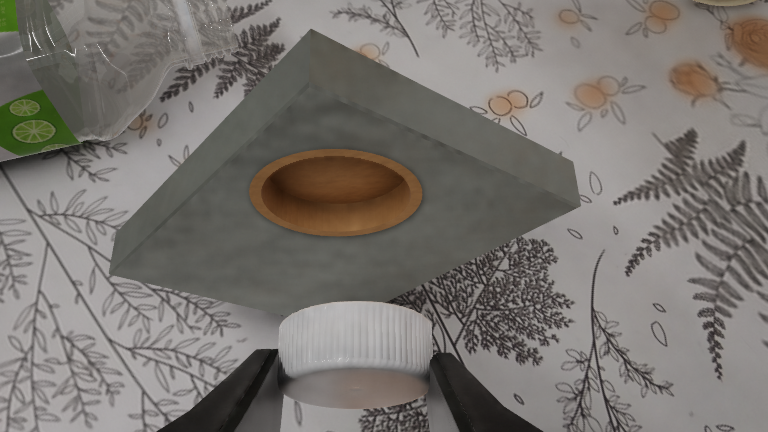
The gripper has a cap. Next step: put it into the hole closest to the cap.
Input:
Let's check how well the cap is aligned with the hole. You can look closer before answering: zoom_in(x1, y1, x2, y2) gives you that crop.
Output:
zoom_in(150, 90, 490, 430)
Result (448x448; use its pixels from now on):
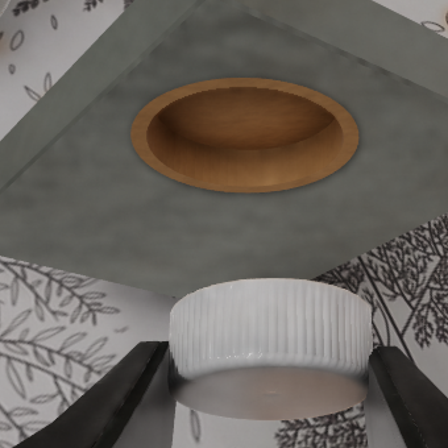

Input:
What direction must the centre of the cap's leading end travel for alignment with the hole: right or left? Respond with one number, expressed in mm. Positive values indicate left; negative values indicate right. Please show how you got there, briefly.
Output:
Leading end at x=271, y=317, hole at x=245, y=141
Gap along the axis ≈ 28.4 mm
Pushed straight in, it lands at x=270, y=164
Its miss has a component of 25.2 px right
Scale that way ≈ 5.73 px/mm
Offset = 25.2 / 5.73 = 4.4 mm
Answer: +4.4

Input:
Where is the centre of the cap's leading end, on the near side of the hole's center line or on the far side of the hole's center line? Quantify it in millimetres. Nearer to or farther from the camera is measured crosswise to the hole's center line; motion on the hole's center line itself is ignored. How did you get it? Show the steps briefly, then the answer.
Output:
Leading end at x=271, y=317, hole at x=245, y=141
Gap along the axis ≈ 28.4 mm
Pushed straight in, it lands at x=270, y=164
Its miss has a component of 23.3 px to the far side
Scale that way ≈ 2.81 px/mm
Offset = 23.3 / 2.81 = 8.3 mm
Answer: Far side, 8.3 mm
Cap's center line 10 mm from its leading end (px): x=271, y=376
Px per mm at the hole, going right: 5.9
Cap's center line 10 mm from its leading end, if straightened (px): x=271, y=377
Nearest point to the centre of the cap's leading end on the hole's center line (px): x=243, y=299
